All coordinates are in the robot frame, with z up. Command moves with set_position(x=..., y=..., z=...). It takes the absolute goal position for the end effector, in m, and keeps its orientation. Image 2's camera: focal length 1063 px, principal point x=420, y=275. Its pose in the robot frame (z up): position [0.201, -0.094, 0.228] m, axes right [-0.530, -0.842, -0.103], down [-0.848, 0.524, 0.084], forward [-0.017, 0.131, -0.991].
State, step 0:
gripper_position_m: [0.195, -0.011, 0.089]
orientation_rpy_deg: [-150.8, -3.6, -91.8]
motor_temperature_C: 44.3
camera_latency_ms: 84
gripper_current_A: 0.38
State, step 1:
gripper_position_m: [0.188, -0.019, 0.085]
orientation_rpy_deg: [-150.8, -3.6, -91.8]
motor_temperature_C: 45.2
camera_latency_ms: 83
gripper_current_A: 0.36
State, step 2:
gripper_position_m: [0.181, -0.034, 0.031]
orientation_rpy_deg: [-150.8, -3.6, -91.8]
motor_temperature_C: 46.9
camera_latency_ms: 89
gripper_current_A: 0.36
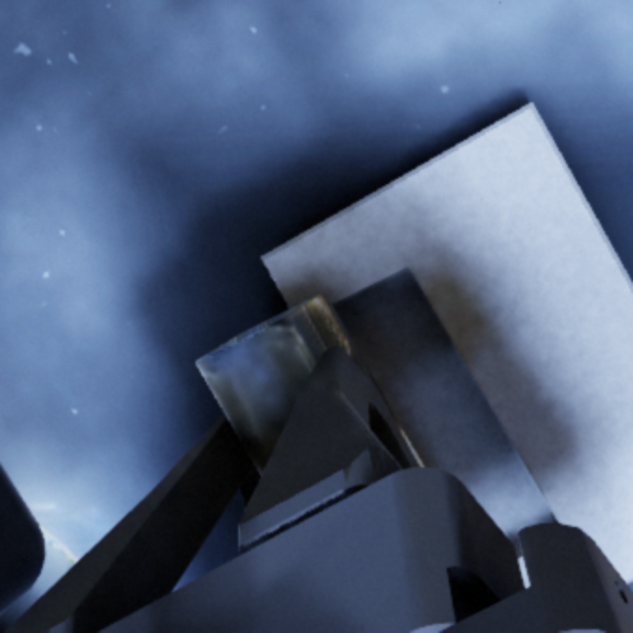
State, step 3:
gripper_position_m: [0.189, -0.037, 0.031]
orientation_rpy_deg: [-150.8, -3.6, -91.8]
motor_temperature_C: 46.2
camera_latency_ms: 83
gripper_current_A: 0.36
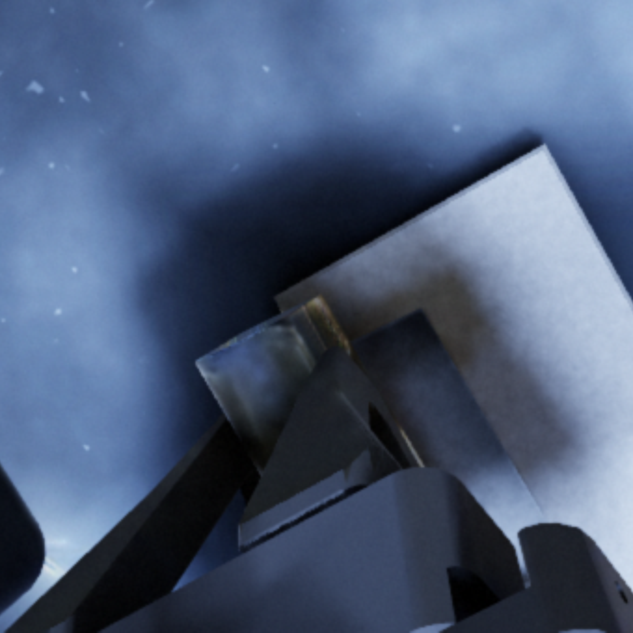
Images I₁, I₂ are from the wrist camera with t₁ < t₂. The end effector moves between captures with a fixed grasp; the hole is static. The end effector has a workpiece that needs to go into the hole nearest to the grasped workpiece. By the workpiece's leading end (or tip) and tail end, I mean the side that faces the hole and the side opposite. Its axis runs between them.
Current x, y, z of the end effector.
[0.189, -0.037, 0.031]
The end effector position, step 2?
[0.181, -0.034, 0.031]
